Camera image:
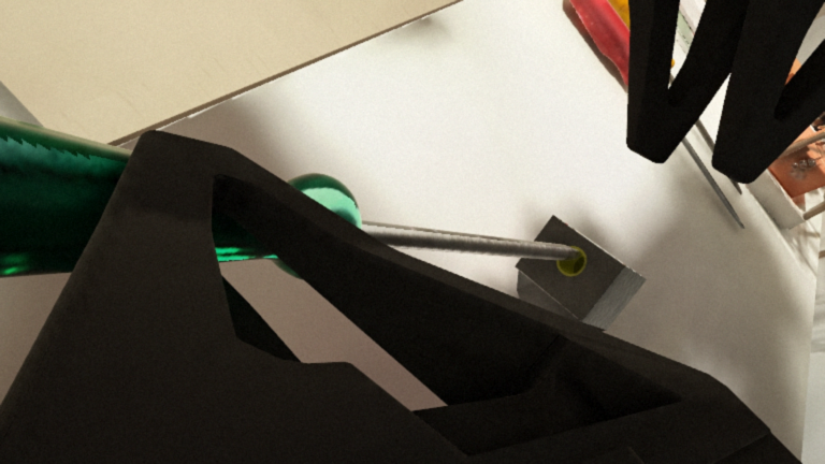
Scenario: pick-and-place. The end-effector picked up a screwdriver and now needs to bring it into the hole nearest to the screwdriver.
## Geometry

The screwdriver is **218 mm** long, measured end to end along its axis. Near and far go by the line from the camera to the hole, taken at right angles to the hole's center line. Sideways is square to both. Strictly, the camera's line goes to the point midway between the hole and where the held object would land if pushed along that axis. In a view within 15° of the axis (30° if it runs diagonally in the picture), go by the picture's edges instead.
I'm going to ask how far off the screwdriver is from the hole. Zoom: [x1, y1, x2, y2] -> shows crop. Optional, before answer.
[520, 220, 630, 330]
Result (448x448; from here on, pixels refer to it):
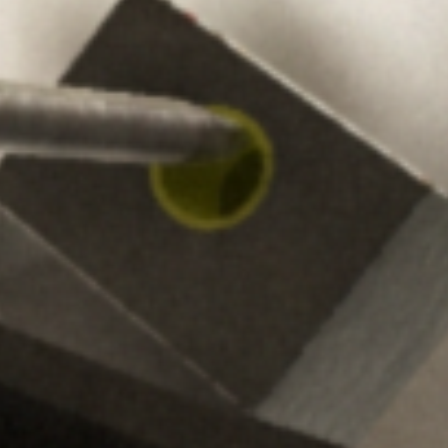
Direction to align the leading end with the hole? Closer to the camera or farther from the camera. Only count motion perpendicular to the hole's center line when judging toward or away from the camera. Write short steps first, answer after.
Leading end at x=246, y=139, hole at x=210, y=167
Gap along the axis ≈ 0.7 mm
Pushed straight in, it lands at x=249, y=141
Its miss has a component of 19.4 px closer to the camera
Scale that way ≈ 10.49 px/mm
Offset = 19.4 / 10.49 = 1.8 mm
Answer: farther
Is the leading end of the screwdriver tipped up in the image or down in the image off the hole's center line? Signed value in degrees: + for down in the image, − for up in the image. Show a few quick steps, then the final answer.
Leading end at x=246, y=139
30 mm back along its center line: x=94, y=125
If it were straight, that would be at x=111, y=59
The difference has a component of 65.0 px down in the image
At about 12.6 px/mm, that's 65.0 / 12.6 = 5.2 mm
Its tail end leans asin(5.2 / 30) = 10° that way, so its leading end points up in the image
Answer: -10
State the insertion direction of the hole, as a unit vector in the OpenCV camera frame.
[0.59, 0.24, 0.77]
